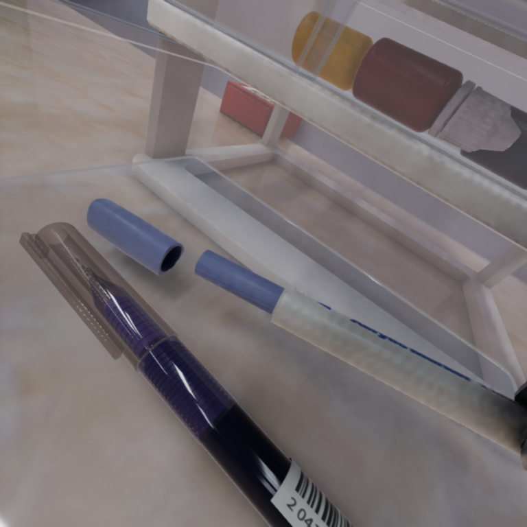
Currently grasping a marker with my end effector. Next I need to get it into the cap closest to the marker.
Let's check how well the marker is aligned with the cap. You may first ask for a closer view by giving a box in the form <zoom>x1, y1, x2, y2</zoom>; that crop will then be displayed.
<zoom>110, 150, 290, 330</zoom>
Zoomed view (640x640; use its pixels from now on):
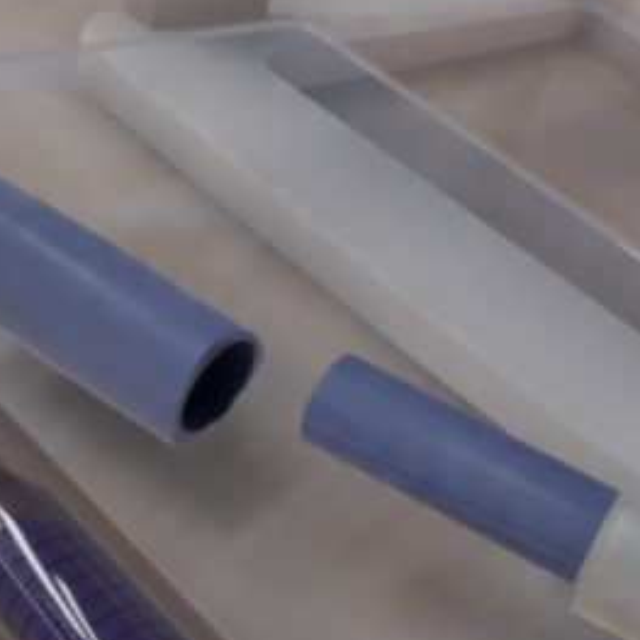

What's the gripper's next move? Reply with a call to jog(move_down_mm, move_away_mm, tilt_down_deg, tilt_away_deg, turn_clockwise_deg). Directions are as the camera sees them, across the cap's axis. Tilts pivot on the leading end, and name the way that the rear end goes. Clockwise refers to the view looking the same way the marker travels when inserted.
jog(4.5, 1.4, 5, 4, 0)

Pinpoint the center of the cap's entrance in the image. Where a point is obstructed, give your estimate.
x=219, y=385

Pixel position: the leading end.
x=330, y=398

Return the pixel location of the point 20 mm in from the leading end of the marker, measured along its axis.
x=523, y=500

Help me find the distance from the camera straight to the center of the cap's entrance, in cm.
9.3 cm

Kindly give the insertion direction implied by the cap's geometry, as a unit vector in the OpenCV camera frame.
[-0.84, -0.53, 0.09]

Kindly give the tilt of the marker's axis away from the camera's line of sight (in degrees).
70

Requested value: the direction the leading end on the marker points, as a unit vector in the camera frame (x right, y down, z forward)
[-0.88, -0.44, 0.15]

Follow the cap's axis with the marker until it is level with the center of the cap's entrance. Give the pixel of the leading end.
x=242, y=342

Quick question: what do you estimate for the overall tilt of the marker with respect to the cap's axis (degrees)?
6
